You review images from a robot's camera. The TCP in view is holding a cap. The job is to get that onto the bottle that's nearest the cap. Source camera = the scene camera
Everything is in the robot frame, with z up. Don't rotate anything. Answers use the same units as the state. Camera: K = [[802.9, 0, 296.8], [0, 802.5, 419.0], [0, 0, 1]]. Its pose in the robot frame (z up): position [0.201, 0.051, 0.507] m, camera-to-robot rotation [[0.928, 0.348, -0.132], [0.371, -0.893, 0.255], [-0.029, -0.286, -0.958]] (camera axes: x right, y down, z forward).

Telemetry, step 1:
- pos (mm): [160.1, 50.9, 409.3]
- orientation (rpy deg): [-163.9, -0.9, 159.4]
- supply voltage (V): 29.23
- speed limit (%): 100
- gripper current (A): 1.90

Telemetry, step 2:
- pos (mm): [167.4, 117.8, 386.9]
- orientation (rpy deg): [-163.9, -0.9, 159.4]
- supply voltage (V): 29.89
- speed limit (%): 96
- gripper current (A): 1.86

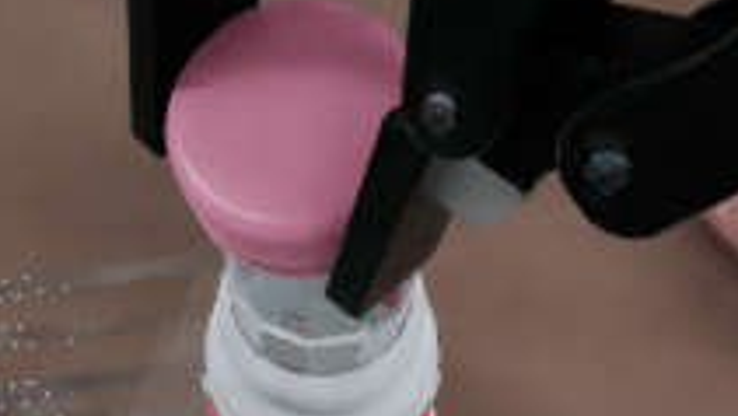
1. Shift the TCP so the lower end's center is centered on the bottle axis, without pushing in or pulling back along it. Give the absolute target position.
[173.9, 108.1, 386.9]
